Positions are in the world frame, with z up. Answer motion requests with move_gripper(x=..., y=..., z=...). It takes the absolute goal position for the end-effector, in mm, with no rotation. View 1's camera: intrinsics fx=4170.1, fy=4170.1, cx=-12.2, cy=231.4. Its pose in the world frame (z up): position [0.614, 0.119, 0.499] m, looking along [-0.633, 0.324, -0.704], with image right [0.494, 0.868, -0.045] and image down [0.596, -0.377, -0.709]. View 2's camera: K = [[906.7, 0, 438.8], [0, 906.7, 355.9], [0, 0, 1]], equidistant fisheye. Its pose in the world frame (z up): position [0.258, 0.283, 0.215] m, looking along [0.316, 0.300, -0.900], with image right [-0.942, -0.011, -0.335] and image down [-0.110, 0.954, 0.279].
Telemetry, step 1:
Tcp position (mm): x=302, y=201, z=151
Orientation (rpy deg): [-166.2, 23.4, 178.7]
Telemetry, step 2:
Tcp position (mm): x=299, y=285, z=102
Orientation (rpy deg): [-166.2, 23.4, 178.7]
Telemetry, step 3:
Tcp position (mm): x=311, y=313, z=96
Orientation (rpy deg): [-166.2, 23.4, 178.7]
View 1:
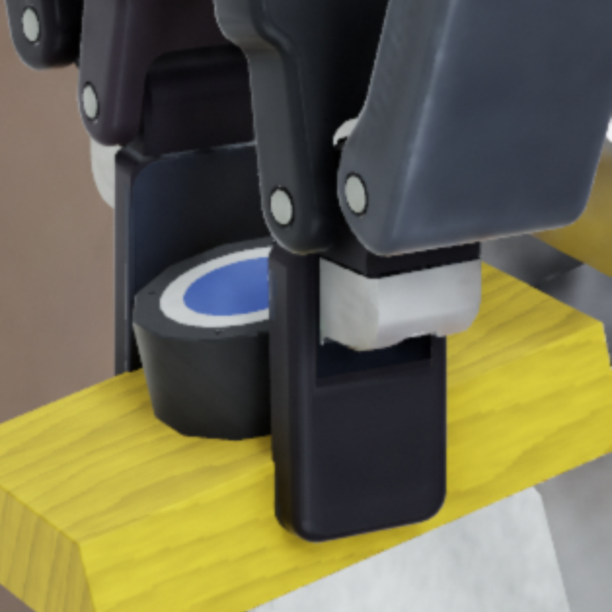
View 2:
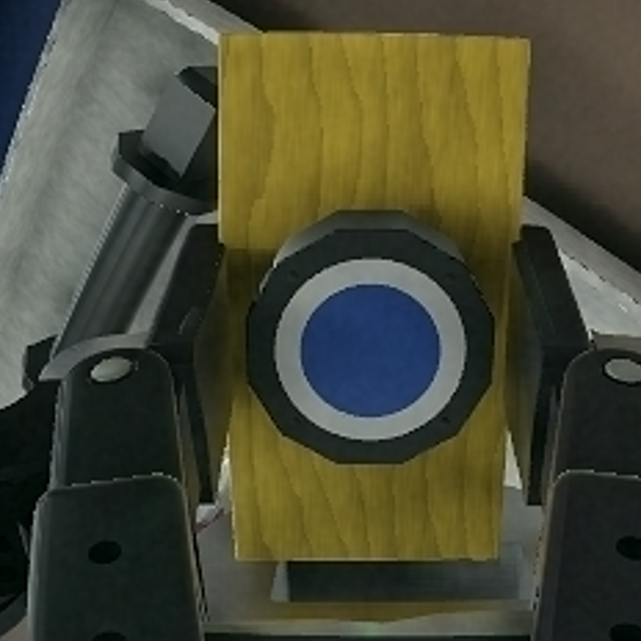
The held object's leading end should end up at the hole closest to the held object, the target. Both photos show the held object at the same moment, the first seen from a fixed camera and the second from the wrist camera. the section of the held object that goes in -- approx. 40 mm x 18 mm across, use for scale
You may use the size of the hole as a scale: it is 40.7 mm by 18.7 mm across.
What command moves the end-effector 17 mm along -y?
move_gripper(x=311, y=296, z=96)
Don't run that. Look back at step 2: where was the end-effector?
x=299, y=285, z=102
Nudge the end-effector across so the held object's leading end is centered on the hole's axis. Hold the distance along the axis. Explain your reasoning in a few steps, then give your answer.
Now at x=311, y=313, z=96
Move by x=-6, y=0, z=0
x: 311 - 6 = 305
y: 313 + 0 = 313
z: 96 + 0 = 96
=> move_gripper(x=305, y=313, z=96)
